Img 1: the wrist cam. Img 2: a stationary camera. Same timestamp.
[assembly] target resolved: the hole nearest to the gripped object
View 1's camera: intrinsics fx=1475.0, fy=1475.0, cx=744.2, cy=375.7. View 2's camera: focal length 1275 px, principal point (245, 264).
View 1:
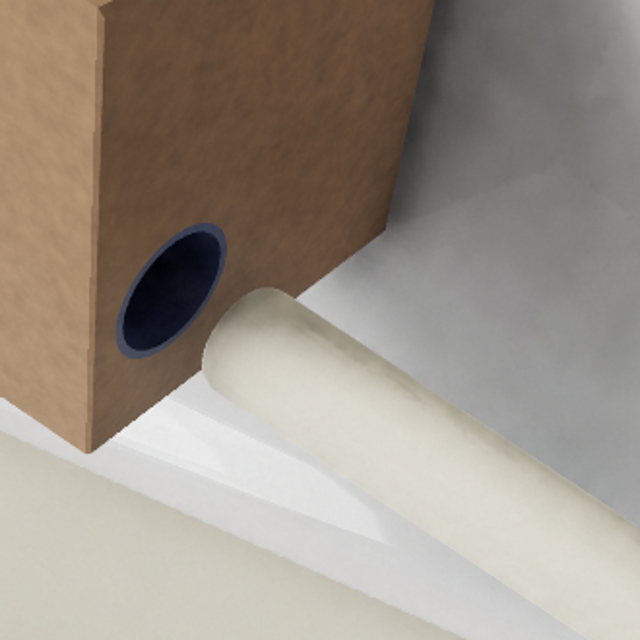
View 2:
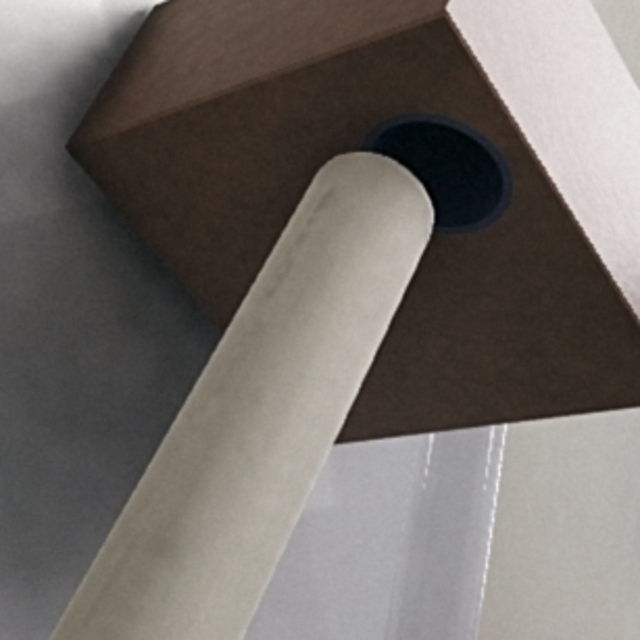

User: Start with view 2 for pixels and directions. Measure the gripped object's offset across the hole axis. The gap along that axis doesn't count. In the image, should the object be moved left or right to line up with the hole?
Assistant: Right

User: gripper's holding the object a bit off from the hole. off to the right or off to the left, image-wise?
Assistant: to the left

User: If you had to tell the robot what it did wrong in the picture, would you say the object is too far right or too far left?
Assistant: I'd say it's too far left.

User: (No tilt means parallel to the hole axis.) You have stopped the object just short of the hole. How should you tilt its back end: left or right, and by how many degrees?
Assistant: Right, 4°

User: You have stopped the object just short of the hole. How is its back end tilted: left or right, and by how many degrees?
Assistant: Left, 4°

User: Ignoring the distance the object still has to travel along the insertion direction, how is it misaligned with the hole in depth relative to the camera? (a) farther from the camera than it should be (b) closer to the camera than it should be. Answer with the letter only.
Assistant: b

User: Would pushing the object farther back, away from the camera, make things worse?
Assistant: No
